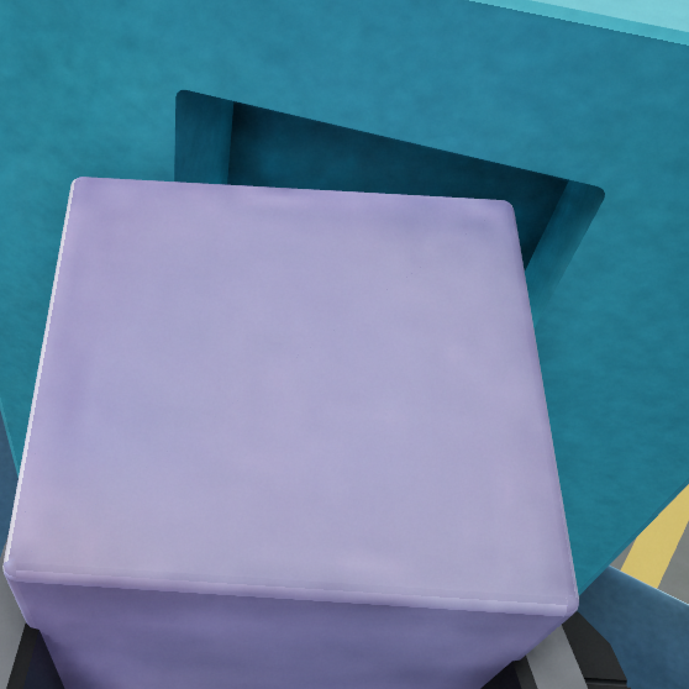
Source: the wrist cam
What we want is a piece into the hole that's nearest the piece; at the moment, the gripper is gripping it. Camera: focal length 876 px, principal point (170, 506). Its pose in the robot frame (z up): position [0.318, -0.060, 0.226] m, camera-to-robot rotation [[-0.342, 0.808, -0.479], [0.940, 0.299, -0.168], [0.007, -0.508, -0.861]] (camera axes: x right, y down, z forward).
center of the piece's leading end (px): (269, 322)
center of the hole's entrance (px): (344, 292)
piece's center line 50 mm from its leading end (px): (260, 671)
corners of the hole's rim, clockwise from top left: (175, 87), (609, 189), (470, 446), (171, 359)
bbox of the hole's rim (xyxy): [171, 87, 609, 446]
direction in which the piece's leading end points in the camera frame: [0.07, -0.89, 0.45]
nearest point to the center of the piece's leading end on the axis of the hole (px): (328, 336)
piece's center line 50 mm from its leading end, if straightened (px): (141, 637)
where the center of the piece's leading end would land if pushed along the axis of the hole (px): (287, 279)
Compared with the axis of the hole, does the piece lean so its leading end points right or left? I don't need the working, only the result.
left
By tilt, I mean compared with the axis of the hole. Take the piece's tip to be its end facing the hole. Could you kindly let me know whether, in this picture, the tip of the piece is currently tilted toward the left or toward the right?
The tip is tilted toward the left.
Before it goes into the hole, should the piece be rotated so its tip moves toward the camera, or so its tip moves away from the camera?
It should be rotated so its tip moves away from the camera.
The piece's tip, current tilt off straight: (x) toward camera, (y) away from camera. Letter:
x
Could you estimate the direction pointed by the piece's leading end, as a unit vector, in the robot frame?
[-0.96, -0.27, 0.06]
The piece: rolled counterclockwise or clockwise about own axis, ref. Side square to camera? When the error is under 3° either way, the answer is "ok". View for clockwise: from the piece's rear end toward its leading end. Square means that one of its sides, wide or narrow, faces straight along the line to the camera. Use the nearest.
clockwise
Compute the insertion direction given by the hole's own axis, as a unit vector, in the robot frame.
[-1.00, 0.00, 0.00]
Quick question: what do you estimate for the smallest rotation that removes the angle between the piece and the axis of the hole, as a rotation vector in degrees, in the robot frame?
[0, -4, -16]
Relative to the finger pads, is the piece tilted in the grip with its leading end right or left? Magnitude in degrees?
0°
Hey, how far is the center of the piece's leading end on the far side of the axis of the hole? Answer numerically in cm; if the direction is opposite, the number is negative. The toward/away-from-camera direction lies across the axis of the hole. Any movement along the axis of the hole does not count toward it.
+0.14
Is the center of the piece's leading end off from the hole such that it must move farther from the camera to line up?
no
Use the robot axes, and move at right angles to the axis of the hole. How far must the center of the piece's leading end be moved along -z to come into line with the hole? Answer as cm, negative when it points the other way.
-0.04
